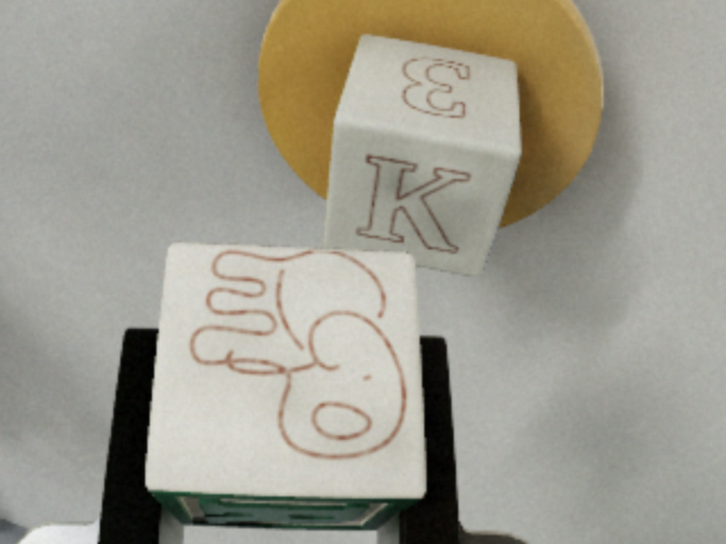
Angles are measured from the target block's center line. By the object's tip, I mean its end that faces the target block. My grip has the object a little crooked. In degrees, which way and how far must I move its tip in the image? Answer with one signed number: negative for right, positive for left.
-12.8°
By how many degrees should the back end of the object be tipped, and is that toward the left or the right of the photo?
12.8°, toward the left.
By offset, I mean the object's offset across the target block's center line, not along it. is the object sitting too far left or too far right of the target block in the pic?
too far left
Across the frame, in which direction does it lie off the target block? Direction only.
left
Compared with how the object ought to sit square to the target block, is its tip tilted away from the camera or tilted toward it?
Toward it
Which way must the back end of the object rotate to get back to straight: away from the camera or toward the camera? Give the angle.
Toward the camera, 14.0°
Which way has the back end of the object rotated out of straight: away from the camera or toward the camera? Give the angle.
Away from the camera, 14.0°
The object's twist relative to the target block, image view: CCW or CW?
CW
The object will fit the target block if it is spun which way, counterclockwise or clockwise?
counterclockwise
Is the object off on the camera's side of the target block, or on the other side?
the camera's side
